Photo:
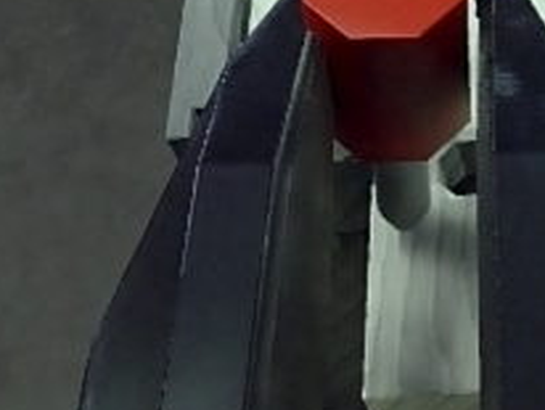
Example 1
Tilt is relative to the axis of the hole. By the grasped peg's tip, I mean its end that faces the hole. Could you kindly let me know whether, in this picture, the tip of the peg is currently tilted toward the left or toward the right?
The tip is tilted toward the left.

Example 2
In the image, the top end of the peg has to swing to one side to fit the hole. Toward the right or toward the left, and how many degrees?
Toward the left, 9°

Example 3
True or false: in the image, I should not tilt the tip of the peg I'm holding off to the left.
True

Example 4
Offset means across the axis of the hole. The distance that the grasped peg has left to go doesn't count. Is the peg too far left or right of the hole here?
left

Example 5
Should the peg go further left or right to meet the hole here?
right

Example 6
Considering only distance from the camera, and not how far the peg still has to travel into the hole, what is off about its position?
It is too close to the camera

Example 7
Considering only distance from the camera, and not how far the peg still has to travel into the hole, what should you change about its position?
Move it farther from the camera

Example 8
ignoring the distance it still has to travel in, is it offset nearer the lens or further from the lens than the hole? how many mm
nearer the lens, 5 mm
